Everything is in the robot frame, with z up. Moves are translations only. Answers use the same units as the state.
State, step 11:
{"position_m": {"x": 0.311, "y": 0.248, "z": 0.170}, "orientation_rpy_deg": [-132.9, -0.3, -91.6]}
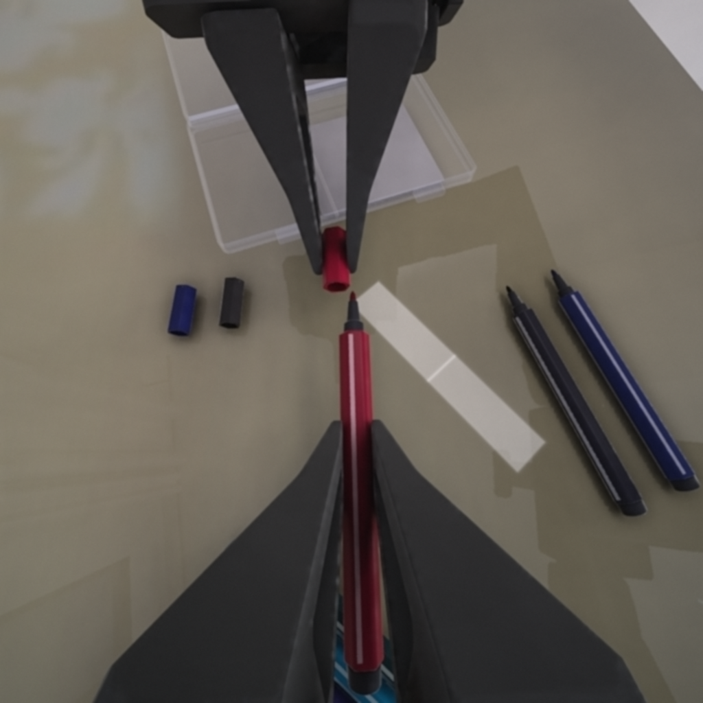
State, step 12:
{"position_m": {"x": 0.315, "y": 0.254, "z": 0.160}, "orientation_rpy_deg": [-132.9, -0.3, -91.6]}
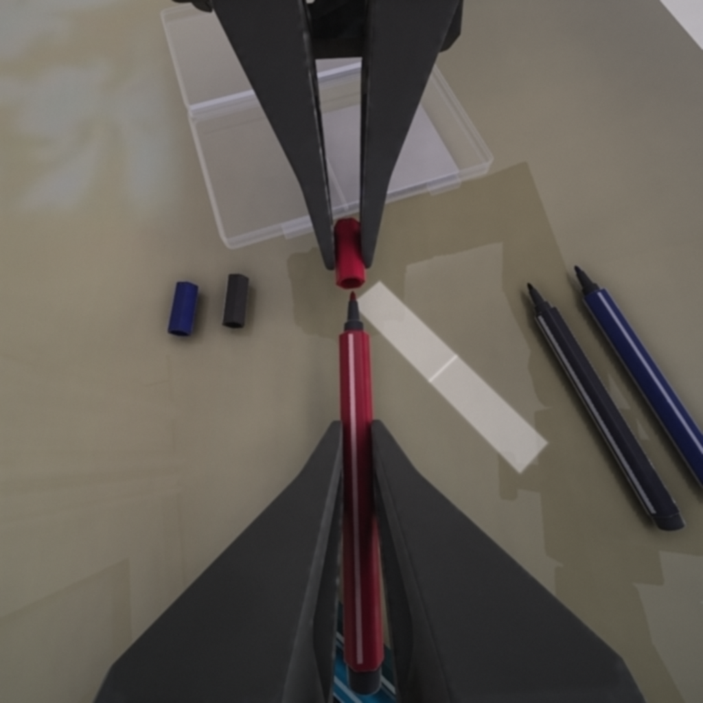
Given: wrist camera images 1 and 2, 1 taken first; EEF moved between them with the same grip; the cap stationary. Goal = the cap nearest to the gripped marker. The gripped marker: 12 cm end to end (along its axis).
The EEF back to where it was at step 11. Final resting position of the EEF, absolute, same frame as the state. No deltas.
{"x": 0.311, "y": 0.248, "z": 0.170}
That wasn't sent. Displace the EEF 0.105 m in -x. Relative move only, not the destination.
{"x": -0.105, "y": 0.000, "z": 0.000}
